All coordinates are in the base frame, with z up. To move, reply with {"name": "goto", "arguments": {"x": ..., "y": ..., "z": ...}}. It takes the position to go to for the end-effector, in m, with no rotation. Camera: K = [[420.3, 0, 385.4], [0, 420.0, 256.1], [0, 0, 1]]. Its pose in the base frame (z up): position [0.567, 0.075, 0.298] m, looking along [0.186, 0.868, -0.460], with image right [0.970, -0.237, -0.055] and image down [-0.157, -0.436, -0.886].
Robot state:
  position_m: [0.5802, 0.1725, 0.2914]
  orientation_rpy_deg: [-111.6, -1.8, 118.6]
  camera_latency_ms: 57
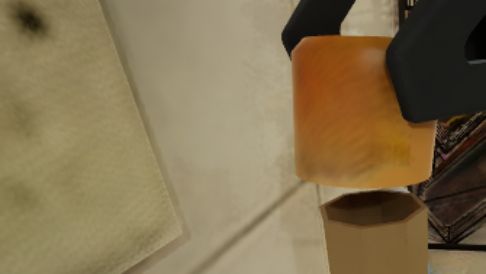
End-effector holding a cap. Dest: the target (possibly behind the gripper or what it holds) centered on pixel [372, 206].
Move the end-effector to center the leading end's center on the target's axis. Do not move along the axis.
{"name": "goto", "arguments": {"x": 0.5818, "y": 0.1732, "z": 0.2914}}

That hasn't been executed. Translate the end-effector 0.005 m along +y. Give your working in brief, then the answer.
Now at [0.5802, 0.1725, 0.2914]
Move by [0.0000, 0.0050, 0.0000]
x: 0.5802 + 0.0000 = 0.5802
y: 0.1725 + 0.0050 = 0.1775
z: 0.2914 + 0.0000 = 0.2914
=> {"name": "goto", "arguments": {"x": 0.5802, "y": 0.1775, "z": 0.2914}}

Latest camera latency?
57 ms
